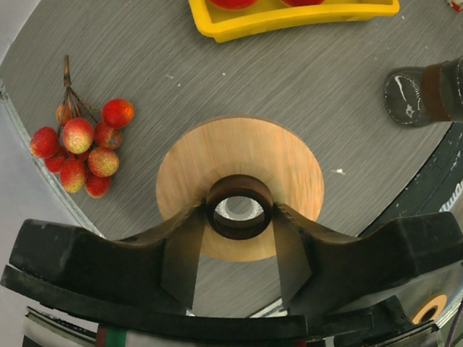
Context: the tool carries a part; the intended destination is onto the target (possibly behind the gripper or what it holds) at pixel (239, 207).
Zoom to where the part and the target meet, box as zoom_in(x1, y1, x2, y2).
zoom_in(110, 70, 360, 320)
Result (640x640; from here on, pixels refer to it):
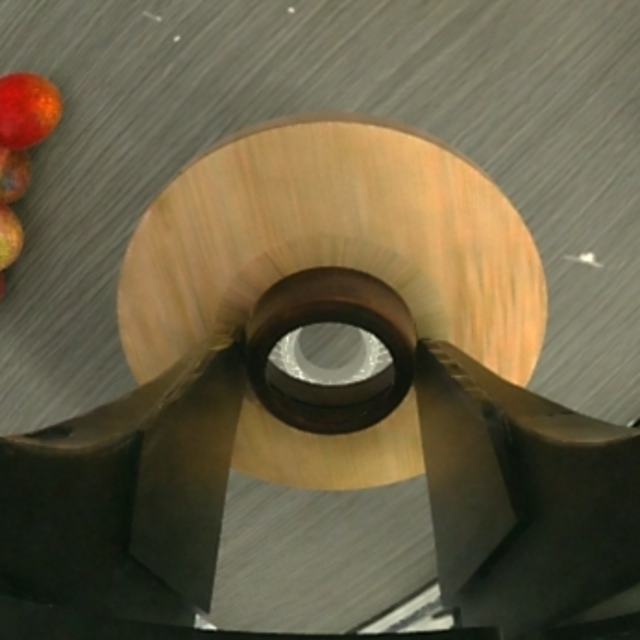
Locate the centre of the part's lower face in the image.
[331, 320]
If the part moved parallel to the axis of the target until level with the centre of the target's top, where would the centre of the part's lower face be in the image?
[332, 298]
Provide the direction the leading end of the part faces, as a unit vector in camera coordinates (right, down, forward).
[0.05, -0.44, 0.90]
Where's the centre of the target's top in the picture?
[329, 351]
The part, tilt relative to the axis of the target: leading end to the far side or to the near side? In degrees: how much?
near side, 15.0°
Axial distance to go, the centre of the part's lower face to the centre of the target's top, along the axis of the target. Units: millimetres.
25 mm
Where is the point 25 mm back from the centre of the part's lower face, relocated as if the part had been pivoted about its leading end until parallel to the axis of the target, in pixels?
[330, 349]
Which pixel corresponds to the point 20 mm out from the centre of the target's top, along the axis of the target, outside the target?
[329, 373]
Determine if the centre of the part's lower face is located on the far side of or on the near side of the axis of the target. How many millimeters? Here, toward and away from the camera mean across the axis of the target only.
near side, 19 mm
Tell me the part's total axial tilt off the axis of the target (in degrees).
15.0°
